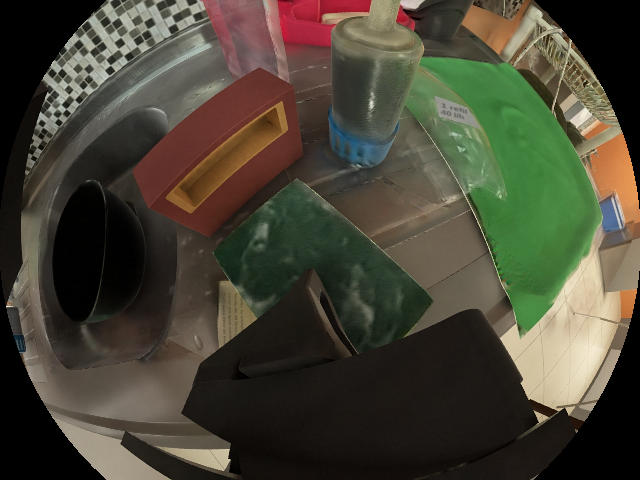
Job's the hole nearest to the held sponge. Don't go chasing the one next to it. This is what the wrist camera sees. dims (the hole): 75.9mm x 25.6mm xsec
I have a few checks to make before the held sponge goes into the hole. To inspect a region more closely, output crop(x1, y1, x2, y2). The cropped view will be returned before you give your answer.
crop(90, 100, 450, 460)
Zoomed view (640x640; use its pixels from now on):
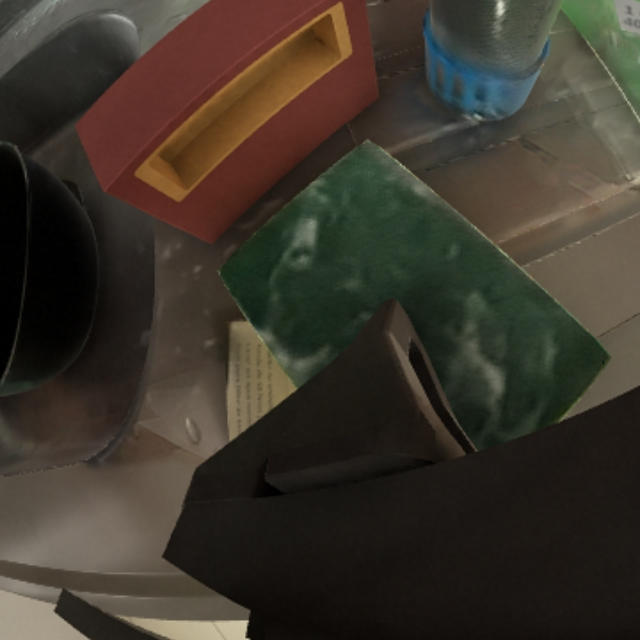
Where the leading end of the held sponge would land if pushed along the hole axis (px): x=259, y=166

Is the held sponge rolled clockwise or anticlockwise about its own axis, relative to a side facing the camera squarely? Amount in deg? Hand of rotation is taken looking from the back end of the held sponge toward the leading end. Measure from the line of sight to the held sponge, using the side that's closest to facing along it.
1.0° clockwise

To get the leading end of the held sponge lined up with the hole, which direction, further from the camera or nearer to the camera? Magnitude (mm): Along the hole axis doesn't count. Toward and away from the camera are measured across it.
35.1 mm nearer

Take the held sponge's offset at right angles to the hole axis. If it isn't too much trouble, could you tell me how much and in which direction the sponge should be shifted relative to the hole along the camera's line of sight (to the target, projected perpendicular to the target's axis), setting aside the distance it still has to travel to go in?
35.1 mm toward the camera
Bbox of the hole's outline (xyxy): [146, 11, 342, 191]
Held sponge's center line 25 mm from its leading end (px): x=339, y=257

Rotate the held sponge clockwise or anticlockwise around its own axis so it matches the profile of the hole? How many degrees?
1.9° anticlockwise

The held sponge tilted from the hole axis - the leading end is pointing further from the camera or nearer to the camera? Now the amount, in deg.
12.5° further

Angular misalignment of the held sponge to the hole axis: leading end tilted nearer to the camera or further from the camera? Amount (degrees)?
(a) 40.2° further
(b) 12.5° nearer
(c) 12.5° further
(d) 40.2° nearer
c
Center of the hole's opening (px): x=250, y=102
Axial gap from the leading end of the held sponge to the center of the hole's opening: 29.1 mm
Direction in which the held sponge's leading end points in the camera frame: [-0.67, -0.65, 0.36]
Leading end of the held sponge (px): x=301, y=214
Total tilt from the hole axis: 12.5°
